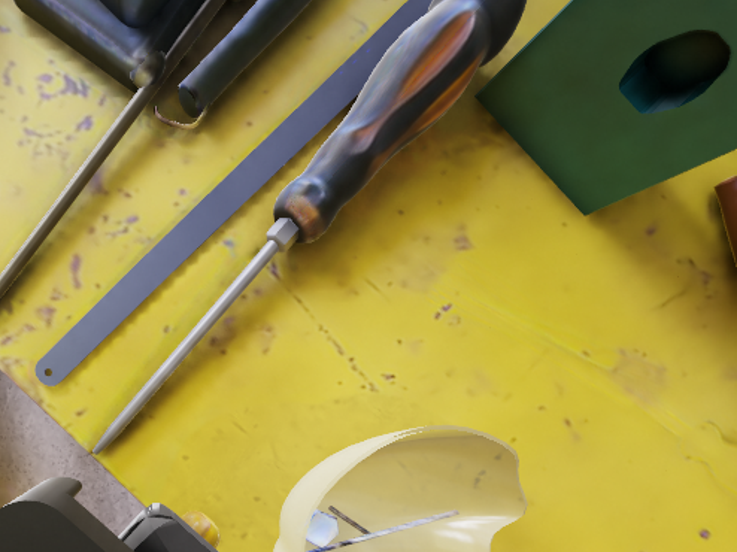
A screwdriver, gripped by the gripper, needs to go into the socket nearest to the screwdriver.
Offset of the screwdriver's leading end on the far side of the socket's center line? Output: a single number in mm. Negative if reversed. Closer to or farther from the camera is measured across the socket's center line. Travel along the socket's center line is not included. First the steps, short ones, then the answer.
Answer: Leading end at (209, 520), socket at (669, 75)
Gap along the axis ≈ 216.6 mm
Pushed straight in, it lands at (632, 116)
Its miss has a component of 57.1 px away from the camera
Scale that way ≈ 4.42 px/mm
Offset = 57.1 / 4.42 = 12.9 mm
Answer: 12.9
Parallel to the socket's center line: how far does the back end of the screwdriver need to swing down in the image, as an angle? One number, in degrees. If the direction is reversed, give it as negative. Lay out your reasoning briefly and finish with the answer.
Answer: Leading end at (209, 520)
10 mm back along its center line: (193, 538)
If it were straight, that would be at (191, 537)
The difference has a component of 1.9 px down in the image
At about 2.58 px/mm, that's 1.9 / 2.58 = 0.7 mm
Its back end leans asin(0.7 / 10) = 4° that way, so its leading end points up in the image
Answer: -4
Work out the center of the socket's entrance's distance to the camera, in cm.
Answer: 23.3 cm
